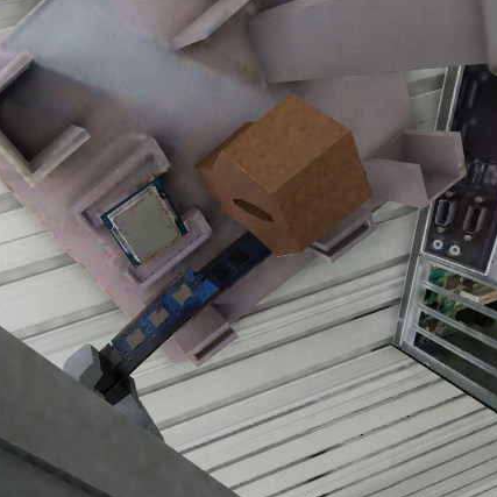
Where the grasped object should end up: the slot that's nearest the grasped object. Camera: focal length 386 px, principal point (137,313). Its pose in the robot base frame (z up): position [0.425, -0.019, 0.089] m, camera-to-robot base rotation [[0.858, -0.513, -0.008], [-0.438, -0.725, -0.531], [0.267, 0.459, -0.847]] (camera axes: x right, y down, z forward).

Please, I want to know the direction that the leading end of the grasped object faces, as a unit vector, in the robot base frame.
[0.97, 0.23, -0.05]
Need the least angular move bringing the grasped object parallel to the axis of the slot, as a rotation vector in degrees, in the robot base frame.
[0, -3, -4]
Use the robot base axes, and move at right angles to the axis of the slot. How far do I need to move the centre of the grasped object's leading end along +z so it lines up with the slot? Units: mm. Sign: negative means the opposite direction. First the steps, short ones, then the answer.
Move down in the image ≈ -10.5 mm, along [0.14, -0.84, 0.53]
Move farther from the camera ≈ 9.5 mm, along [0.09, -0.52, -0.85]
z: -10.5 × 0.53 + 9.5 × -0.85 = -13.6 mm
Answer: -13.6
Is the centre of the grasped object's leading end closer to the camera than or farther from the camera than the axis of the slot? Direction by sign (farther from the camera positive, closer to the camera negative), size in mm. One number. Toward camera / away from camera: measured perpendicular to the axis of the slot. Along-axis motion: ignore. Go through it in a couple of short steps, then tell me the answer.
Leading end at (203,277), slot at (251,209)
Gap along the axis ≈ 38.3 mm
Pushed straight in, it lands at (271,223)
Its miss has a component of 6.4 px closer to the camera
Scale that way ≈ 0.67 px/mm
Offset = 6.4 / 0.67 = 9.6 mm
Answer: -9.6
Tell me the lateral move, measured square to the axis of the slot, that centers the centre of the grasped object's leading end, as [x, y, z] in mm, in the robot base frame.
[-0.6, 3.9, -13.7]
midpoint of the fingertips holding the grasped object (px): (98,366)
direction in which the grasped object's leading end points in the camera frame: [0.72, -0.69, -0.09]
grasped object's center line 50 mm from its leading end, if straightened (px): (119,344)
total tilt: 5°
